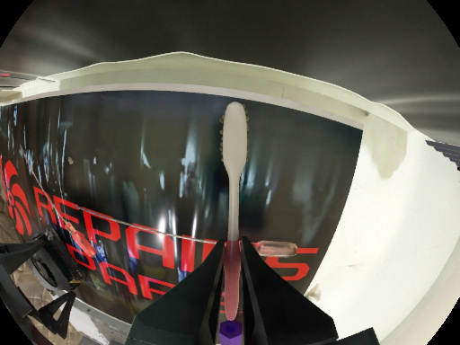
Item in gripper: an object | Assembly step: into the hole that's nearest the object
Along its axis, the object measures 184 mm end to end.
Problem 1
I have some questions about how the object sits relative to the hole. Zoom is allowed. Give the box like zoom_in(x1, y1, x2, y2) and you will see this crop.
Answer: zoom_in(190, 245, 290, 345)
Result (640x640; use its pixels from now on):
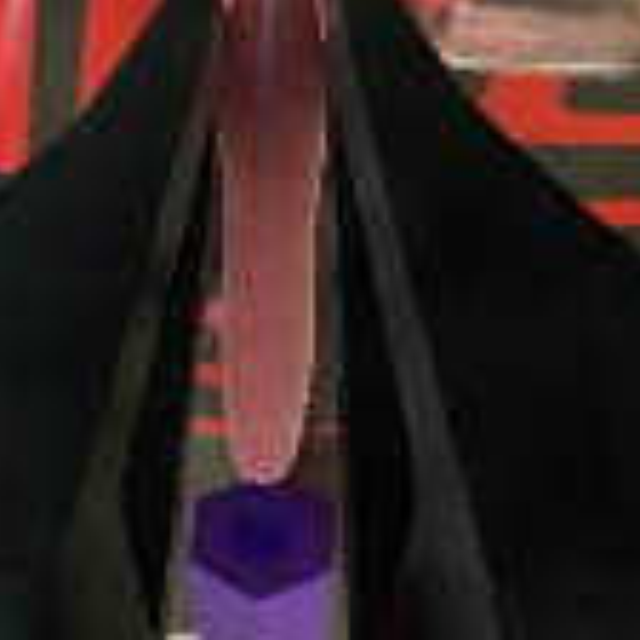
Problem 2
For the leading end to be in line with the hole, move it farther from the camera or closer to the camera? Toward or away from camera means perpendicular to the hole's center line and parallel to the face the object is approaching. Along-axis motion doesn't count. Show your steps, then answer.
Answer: Leading end at [262, 476], hole at [264, 534]
Gap along the axis ≈ 28.8 mm
Pushed straight in, it lands at [263, 551]
Its miss has a component of 16.6 px closer to the camera
Scale that way ≈ 4.65 px/mm
Offset = 16.6 / 4.65 = 3.6 mm
Answer: Farther
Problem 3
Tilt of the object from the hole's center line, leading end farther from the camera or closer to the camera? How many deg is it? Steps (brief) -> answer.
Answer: If it were straight, the object would be seen about 30° from end-on
It's seen about 25° from end-on
Its tail end leans 30 - 25 = 5° closer to the camera, so its leading end points farther from the camera
Answer: Farther, 5°
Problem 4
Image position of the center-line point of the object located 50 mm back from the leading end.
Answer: [267, 314]
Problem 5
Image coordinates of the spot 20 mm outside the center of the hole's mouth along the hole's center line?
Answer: [263, 483]
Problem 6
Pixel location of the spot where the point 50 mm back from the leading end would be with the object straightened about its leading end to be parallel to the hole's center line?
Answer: [261, 290]
